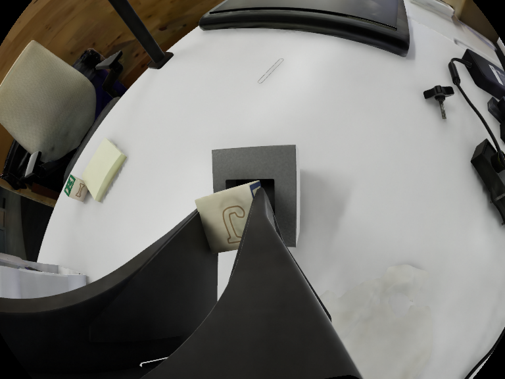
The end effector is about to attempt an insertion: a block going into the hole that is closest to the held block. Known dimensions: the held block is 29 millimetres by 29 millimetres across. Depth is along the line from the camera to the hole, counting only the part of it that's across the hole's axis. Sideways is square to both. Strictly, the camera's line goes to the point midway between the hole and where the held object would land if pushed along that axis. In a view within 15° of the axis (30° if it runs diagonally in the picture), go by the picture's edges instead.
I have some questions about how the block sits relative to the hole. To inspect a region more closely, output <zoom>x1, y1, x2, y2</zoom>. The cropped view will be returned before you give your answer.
<zoom>200, 170, 300, 270</zoom>
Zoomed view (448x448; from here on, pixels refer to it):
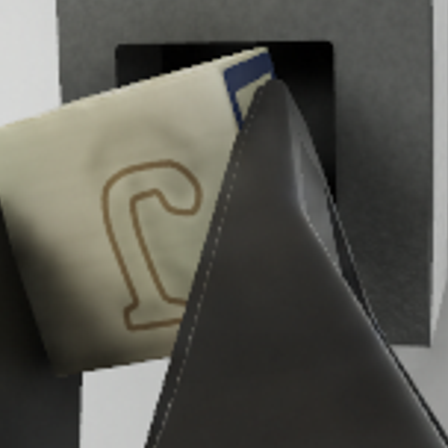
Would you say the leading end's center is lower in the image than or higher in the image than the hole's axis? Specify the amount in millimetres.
lower, 0.5 mm
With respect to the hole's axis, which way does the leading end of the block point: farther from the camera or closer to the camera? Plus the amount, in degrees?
farther, 4 degrees
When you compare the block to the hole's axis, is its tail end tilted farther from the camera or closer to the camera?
closer
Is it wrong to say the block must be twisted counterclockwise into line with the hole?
Yes
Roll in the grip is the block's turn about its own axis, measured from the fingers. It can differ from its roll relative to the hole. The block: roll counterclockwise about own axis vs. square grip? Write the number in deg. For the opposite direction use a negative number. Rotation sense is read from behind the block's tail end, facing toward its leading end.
+2
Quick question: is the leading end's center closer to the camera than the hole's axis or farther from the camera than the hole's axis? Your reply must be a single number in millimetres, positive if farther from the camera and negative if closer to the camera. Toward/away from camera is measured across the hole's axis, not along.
+3.9
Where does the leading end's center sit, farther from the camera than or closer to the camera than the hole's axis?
farther
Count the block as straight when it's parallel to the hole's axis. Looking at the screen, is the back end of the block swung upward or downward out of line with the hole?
downward
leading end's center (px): (196, 177)
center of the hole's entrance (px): (223, 156)
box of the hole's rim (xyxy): [114, 40, 337, 271]
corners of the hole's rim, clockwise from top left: (114, 44), (333, 40), (337, 271), (125, 258)
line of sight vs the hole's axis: 21 degrees
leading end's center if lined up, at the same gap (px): (217, 160)
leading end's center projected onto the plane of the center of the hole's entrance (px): (203, 172)
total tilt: 5 degrees
